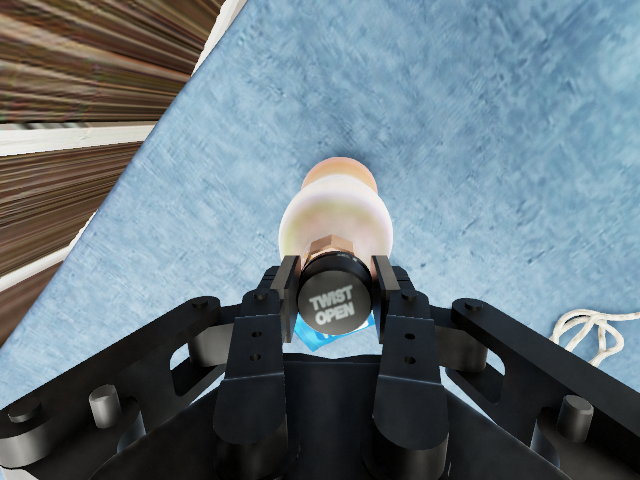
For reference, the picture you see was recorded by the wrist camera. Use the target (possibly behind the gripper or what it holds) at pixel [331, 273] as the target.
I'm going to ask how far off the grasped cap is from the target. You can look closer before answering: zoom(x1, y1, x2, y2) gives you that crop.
zoom(260, 220, 410, 370)
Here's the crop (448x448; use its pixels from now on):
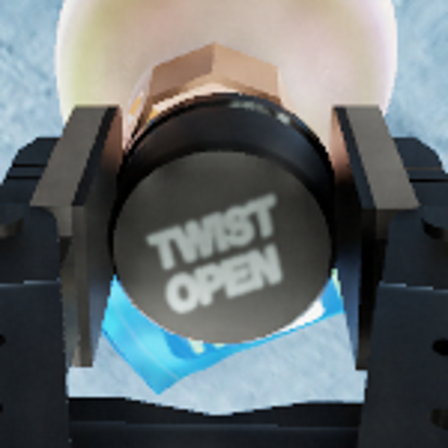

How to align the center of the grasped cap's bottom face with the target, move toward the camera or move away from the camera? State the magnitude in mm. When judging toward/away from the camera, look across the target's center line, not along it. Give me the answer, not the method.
toward, 4.9 mm

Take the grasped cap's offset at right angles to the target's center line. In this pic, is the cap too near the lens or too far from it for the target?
Too far

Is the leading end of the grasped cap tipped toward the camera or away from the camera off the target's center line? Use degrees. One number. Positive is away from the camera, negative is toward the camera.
0.8

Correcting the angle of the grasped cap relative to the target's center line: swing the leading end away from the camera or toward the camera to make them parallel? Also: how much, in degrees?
toward, 0.8°

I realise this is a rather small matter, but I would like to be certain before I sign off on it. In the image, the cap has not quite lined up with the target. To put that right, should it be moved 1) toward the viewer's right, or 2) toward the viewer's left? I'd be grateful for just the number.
2

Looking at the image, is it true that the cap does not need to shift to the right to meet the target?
Yes

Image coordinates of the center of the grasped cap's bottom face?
(226, 194)

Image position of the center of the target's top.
(213, 158)

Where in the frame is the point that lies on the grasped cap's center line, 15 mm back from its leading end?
(224, 244)

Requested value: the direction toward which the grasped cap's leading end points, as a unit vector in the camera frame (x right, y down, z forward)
[0.06, -0.32, 0.95]

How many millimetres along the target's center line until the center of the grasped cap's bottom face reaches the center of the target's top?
2.0 mm

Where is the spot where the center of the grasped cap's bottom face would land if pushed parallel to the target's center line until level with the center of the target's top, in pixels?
(226, 188)

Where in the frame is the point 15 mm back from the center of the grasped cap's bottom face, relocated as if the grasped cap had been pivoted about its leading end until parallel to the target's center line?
(225, 245)

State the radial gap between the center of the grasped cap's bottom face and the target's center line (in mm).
5.3 mm
